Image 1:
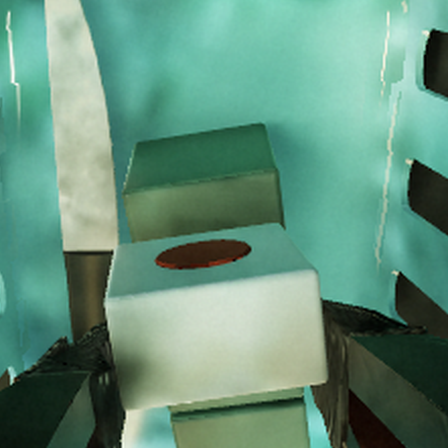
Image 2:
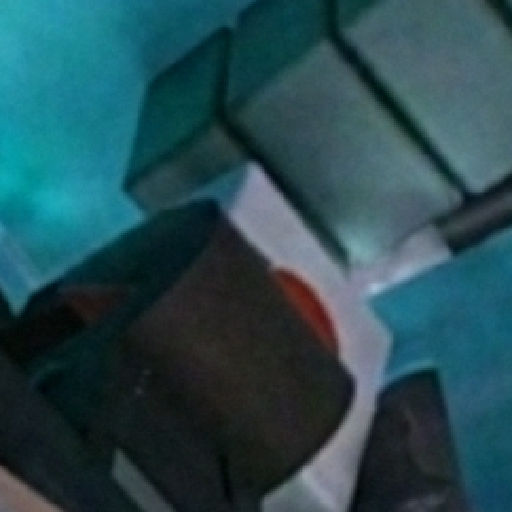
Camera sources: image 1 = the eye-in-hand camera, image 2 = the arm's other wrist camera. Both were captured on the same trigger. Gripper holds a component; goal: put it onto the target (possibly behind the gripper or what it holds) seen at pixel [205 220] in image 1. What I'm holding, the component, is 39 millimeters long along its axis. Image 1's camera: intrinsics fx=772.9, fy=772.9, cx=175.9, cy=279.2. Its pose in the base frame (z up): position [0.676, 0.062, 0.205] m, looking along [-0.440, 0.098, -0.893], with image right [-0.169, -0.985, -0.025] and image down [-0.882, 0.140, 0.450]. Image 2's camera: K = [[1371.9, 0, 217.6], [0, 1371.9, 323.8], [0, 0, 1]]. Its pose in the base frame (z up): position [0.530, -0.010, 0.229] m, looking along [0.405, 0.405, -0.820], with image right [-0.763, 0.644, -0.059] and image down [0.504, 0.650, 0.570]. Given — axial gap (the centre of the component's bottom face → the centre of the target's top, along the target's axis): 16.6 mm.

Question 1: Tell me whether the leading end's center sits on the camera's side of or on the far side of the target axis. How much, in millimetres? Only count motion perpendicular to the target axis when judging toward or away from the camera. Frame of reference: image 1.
Far side, 7 mm

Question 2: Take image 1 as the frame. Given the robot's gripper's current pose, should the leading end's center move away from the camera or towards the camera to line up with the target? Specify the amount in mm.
Towards, 7 mm

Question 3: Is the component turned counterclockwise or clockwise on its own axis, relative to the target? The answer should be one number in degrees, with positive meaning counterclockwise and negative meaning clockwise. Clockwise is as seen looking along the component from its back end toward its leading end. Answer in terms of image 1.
-2

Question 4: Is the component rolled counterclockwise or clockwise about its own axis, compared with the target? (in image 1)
Clockwise

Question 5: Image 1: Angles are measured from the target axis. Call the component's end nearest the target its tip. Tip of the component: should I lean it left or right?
Right.

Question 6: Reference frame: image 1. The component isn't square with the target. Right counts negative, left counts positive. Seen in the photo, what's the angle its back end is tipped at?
-4°

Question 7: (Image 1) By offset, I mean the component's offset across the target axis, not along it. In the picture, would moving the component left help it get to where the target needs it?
No

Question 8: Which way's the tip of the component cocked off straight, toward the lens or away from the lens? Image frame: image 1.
Away
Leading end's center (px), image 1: (203,278)
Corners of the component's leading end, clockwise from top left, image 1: (113,244), (280,220), (289,312), (128,335)
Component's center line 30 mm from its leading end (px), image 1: (214,325)
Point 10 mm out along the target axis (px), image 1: (205,238)
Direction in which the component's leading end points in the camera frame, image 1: [-0.03, -0.27, 0.96]
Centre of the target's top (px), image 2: (237,234)
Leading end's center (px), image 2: (272,277)
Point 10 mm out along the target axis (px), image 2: (234,268)
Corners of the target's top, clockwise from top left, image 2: (115,190), (212,119), (355,276), (260,338)
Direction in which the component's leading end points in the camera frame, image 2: [0.25, -0.59, 0.77]
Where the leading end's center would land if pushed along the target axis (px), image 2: (274,220)
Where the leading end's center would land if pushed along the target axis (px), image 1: (202,246)

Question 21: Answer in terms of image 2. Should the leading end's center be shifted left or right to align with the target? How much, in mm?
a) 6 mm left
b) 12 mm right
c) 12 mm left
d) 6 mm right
a
